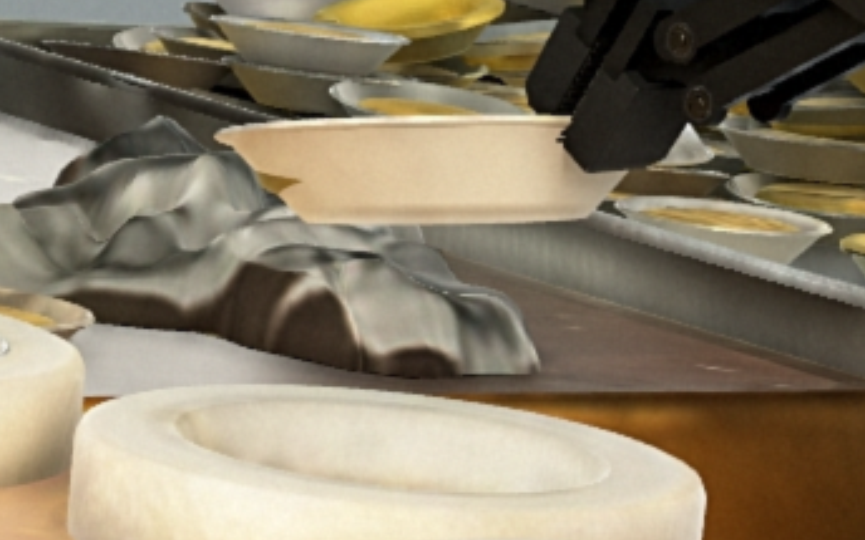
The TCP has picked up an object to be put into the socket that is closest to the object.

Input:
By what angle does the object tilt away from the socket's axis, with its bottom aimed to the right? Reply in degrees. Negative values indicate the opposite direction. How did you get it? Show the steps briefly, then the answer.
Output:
Bottom at (445, 219)
10 mm back along its center line: (444, 158)
If it were straight, that would be at (452, 159)
The difference has a component of 7.5 px to the left
At about 6.11 px/mm, that's 7.5 / 6.11 = 1.2 mm
Its upper end leans asin(1.2 / 10) = 7° that way, so its bottom points to the right
Final answer: 7
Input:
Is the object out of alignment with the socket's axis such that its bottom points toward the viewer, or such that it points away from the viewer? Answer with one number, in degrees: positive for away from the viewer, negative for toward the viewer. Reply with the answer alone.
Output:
-9
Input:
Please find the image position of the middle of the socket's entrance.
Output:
(392, 448)
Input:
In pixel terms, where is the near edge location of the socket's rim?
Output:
(388, 486)
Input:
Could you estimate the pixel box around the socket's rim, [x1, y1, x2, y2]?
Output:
[181, 408, 603, 492]
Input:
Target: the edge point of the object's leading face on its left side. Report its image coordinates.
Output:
(295, 221)
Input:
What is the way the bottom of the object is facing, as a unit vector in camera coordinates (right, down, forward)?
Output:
[0.02, 1.00, 0.08]
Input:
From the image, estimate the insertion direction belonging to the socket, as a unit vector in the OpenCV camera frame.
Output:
[-0.11, 0.97, 0.23]
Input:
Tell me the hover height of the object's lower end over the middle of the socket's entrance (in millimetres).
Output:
37.5 mm
